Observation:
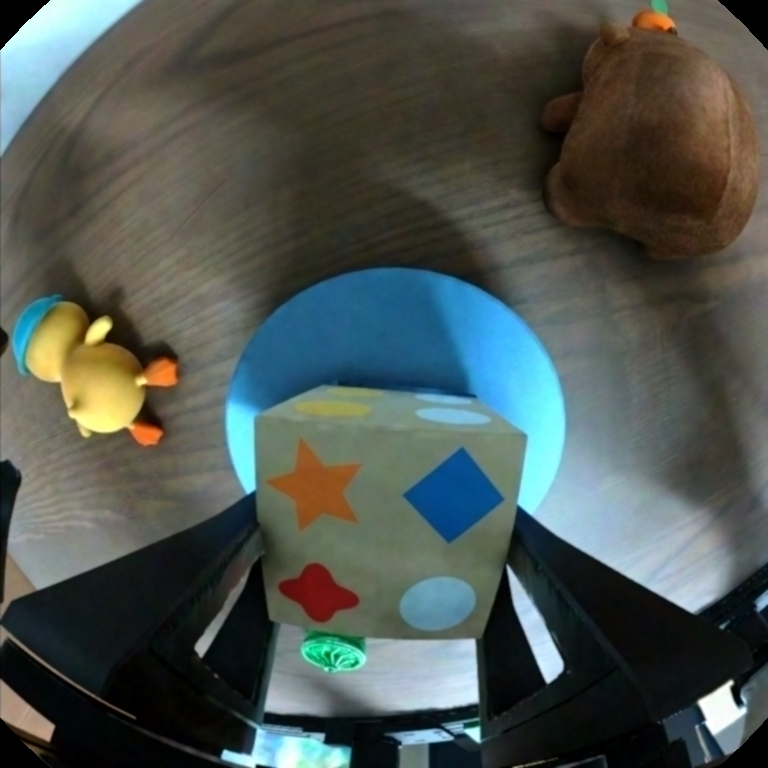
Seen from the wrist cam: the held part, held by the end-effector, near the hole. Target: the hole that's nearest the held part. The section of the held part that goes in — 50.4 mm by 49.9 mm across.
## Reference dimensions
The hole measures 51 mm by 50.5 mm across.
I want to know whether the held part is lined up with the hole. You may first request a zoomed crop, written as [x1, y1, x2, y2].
[200, 240, 650, 690]
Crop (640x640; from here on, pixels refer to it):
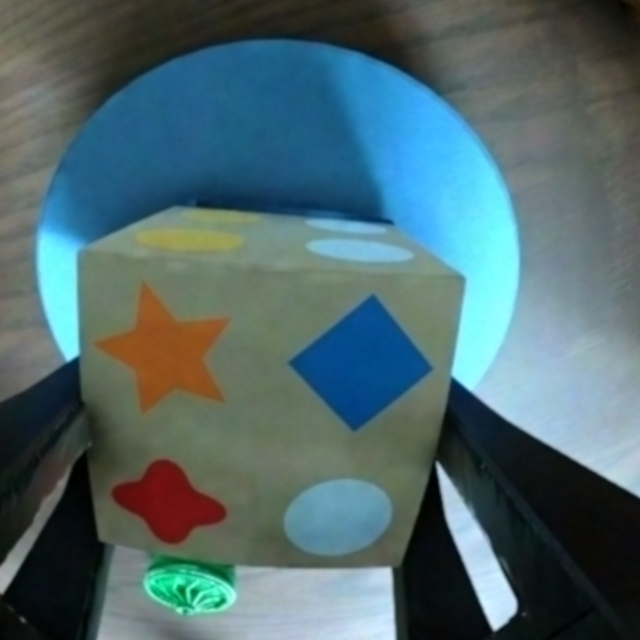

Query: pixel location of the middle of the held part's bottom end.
(272, 321)

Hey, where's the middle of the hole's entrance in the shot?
(274, 308)

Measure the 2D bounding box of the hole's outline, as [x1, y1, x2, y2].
[169, 194, 398, 397]

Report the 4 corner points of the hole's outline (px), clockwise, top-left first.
(173, 194), (398, 219), (358, 397), (169, 377)

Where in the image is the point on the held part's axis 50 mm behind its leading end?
(260, 445)

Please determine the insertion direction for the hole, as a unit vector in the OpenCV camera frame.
[0.06, -0.31, 0.95]

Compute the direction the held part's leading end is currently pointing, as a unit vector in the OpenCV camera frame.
[0.05, -0.11, 0.99]

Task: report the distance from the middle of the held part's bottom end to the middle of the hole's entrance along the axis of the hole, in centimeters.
0.71 cm

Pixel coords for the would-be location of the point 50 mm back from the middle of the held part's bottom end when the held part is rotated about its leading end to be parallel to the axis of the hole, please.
(258, 497)

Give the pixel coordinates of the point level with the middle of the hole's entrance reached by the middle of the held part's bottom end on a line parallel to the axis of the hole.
(273, 305)

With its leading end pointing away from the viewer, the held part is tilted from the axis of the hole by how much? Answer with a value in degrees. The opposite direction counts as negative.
12

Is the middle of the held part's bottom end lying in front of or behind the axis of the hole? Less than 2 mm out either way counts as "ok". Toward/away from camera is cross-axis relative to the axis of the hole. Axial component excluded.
ok

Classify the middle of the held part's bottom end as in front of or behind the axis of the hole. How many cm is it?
in front, 0.06 cm

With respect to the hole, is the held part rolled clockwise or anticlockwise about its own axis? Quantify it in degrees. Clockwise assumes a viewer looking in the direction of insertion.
anticlockwise, 1°
